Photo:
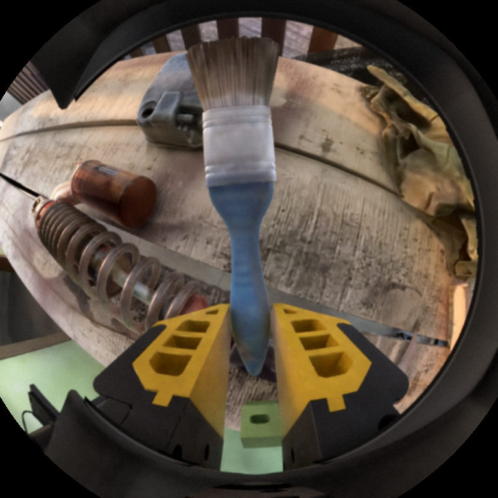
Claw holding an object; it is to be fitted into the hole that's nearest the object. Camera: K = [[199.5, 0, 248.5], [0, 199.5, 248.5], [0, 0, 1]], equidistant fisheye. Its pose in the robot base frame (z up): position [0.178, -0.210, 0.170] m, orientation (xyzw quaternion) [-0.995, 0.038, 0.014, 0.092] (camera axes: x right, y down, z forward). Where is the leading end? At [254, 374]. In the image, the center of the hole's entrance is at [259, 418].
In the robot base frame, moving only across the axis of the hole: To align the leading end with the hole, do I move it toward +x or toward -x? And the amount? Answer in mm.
1 mm +x

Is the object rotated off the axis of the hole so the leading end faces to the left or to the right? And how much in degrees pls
1° left

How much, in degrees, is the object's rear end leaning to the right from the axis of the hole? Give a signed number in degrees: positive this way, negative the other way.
1

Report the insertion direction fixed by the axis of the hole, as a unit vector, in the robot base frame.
[0.00, -0.93, -0.36]

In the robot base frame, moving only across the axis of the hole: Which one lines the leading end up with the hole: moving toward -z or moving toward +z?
+z

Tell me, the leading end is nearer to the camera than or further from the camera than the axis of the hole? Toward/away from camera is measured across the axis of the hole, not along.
Further

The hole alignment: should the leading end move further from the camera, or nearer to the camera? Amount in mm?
8 mm nearer

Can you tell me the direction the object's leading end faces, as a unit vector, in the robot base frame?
[-0.02, -0.91, -0.41]

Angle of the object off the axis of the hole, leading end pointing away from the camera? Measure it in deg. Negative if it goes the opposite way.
3

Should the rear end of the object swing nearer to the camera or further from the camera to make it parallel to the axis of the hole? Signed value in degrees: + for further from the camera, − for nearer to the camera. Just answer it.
3

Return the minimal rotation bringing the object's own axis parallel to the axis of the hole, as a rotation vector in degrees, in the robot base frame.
[-3, 0, 1]

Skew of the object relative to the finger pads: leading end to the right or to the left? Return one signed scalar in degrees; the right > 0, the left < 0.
2

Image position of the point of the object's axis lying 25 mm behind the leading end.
[252, 344]

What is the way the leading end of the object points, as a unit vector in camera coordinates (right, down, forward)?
[0.06, 0.97, 0.24]

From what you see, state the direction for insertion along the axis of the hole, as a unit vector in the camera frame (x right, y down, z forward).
[0.08, 0.98, 0.18]

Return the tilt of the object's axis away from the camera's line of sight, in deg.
40

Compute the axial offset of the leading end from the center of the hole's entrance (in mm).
42

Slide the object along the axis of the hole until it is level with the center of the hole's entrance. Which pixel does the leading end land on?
[258, 410]

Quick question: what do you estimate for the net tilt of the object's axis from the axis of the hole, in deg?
4
